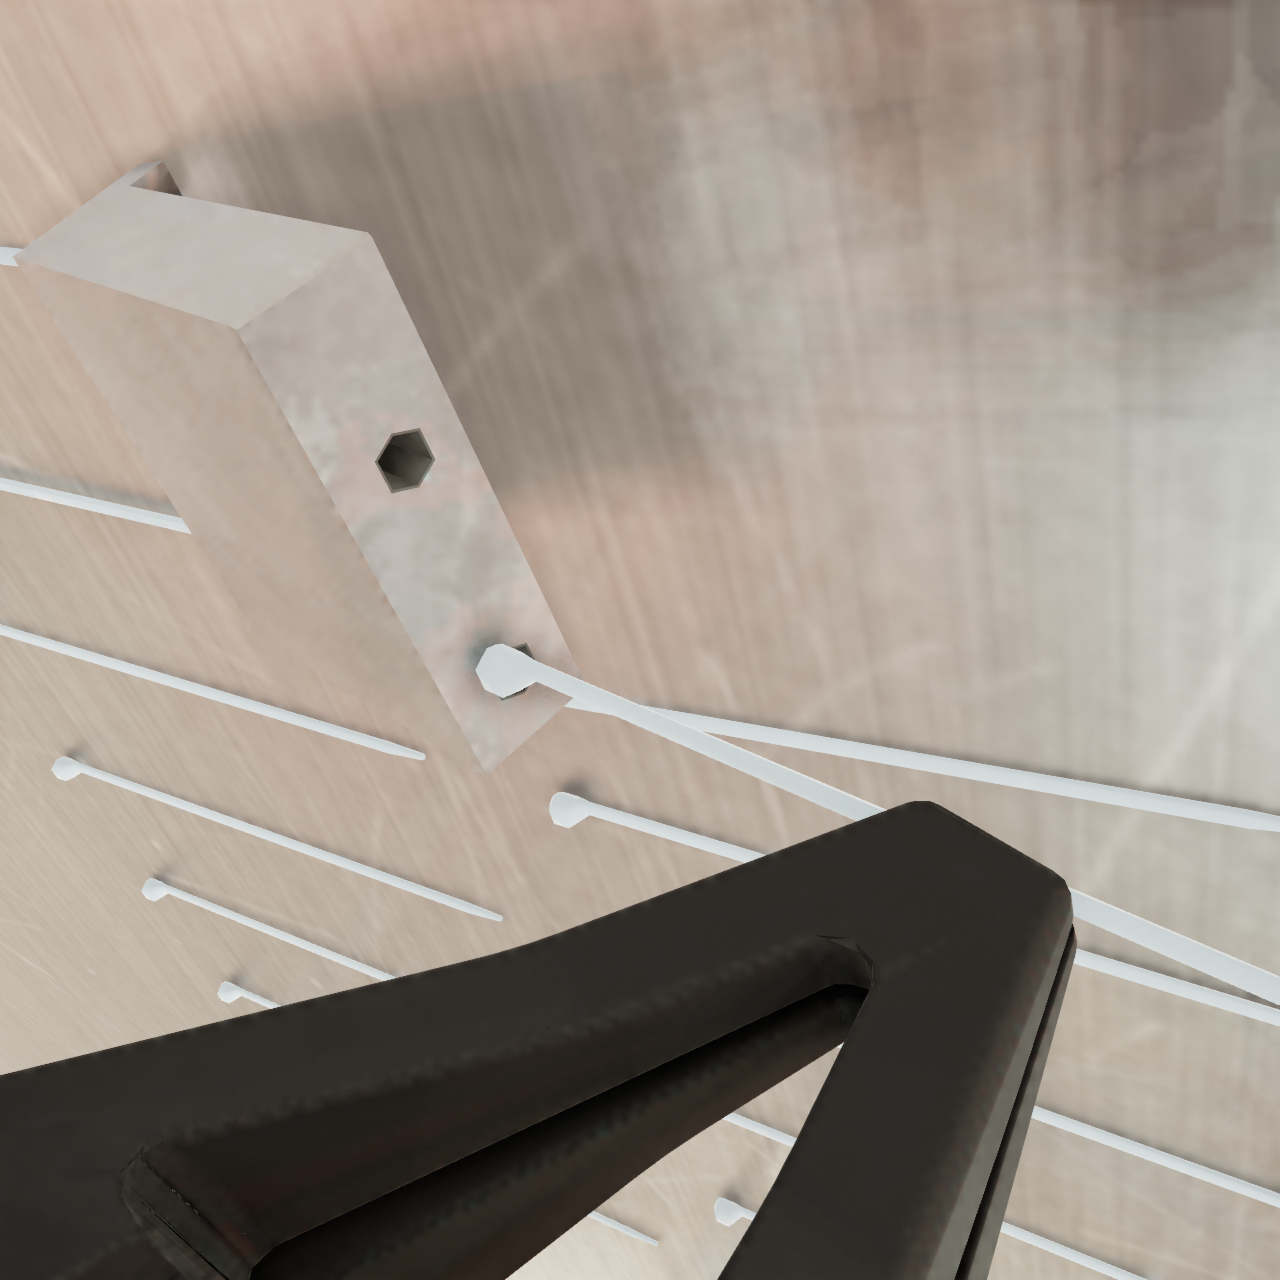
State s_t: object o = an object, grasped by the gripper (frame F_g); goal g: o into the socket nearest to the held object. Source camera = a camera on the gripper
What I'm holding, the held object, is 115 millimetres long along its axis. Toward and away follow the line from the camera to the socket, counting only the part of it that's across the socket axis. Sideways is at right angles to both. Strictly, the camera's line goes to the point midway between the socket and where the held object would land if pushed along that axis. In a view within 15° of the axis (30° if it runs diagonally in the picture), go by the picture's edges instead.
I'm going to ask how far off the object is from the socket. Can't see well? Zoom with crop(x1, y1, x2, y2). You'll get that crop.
crop(390, 490, 780, 880)
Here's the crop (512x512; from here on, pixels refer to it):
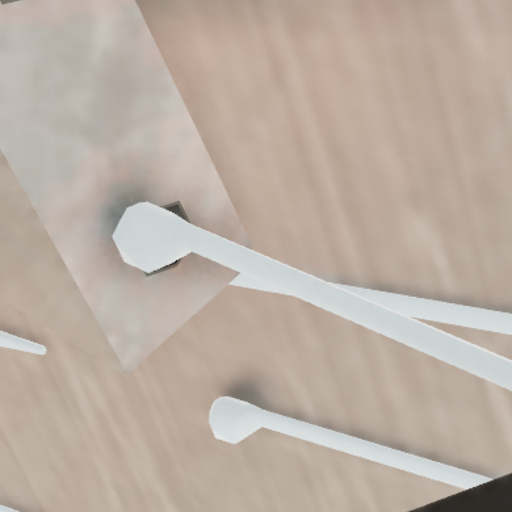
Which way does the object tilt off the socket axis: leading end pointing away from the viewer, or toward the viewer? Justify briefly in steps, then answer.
If it were straight, the object would be seen about 41° from end-on
It's seen about 48° from end-on
Its back end leans 48 - 41 = 7° away from the viewer, so its leading end points toward the viewer
Final answer: toward
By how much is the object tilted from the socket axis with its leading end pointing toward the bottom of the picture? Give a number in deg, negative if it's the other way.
3
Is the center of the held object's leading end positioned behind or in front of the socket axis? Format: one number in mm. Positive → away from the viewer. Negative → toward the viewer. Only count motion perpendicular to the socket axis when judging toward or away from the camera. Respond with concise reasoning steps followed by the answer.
Leading end at x=124, y=226, socket at x=163, y=238
Gap along the axis ≈ 0.6 mm
Pushed straight in, it lands at x=120, y=224
Its miss has a component of 44.4 px toward the viewer
Scale that way ≈ 10.09 px/mm
Offset = 44.4 / 10.09 = 4.4 mm
Final answer: -4.4
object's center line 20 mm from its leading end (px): x=325, y=314
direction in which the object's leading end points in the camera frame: [-0.74, -0.29, 0.60]
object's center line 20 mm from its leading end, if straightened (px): x=298, y=318
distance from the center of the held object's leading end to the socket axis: 4.4 mm
